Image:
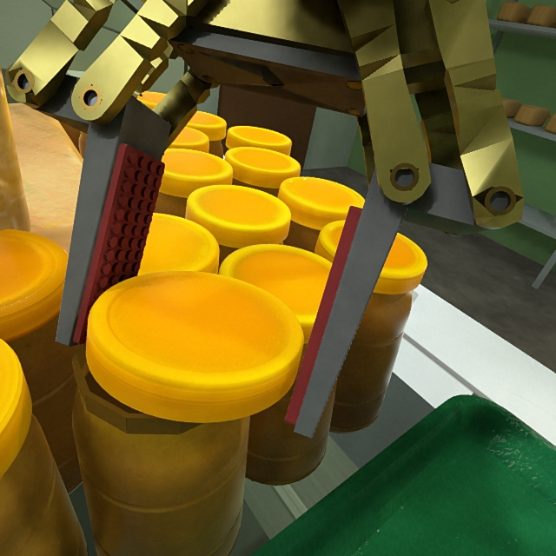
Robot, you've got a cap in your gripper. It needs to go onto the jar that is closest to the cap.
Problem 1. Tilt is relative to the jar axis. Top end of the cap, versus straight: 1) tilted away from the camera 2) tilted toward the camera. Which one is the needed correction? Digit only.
2
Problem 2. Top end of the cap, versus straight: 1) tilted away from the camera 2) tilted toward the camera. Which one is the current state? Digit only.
1
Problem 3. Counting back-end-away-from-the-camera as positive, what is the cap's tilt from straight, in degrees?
9 degrees
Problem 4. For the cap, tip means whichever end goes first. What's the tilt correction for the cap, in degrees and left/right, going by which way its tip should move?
3° right
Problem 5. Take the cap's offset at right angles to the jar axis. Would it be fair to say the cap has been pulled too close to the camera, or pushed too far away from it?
pulled
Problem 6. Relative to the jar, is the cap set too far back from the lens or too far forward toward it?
Too far forward toward the lens, 8.0 mm.
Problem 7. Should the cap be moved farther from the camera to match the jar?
Yes
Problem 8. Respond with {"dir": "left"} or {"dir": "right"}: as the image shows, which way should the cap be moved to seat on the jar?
{"dir": "left"}
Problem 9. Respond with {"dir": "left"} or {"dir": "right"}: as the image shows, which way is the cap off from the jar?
{"dir": "right"}
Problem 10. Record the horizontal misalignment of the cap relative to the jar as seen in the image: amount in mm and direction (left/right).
9.6 mm right
